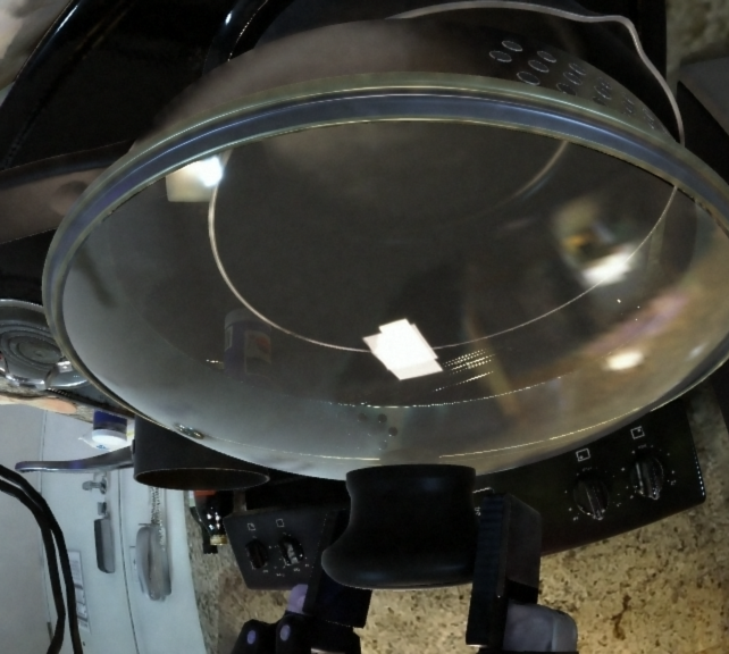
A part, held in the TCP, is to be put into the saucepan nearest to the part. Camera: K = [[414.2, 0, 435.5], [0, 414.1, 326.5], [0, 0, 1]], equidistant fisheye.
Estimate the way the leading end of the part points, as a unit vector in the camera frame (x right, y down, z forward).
[-0.06, -0.88, 0.47]
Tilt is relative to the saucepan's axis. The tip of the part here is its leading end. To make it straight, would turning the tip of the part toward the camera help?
Yes
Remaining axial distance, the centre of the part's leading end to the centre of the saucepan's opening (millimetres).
38 mm
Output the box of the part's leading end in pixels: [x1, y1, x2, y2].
[108, 21, 699, 405]
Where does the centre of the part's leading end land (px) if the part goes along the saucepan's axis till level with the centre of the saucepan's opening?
(388, 233)
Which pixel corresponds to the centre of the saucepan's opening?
(467, 241)
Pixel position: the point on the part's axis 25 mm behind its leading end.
(407, 389)
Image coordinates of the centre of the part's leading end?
(405, 318)
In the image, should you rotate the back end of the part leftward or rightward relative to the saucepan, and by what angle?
Rightward, 8.6°
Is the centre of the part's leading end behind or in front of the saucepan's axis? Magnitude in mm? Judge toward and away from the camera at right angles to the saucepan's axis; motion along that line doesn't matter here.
19 mm in front
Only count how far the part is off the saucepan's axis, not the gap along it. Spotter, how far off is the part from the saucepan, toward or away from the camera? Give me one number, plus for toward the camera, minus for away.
+19 mm
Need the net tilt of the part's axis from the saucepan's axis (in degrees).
8.8
